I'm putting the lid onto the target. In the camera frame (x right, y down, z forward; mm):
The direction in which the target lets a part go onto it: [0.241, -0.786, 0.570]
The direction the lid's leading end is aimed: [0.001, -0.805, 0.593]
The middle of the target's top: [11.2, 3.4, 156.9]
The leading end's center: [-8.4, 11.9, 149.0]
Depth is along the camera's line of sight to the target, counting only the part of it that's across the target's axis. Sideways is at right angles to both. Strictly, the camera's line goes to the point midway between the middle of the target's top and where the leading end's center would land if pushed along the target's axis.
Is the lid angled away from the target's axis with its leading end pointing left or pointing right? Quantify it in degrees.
left, 14°
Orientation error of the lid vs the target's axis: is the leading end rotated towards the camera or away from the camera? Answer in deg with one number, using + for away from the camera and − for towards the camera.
+2
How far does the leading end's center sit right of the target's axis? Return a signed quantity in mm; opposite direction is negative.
-16.3
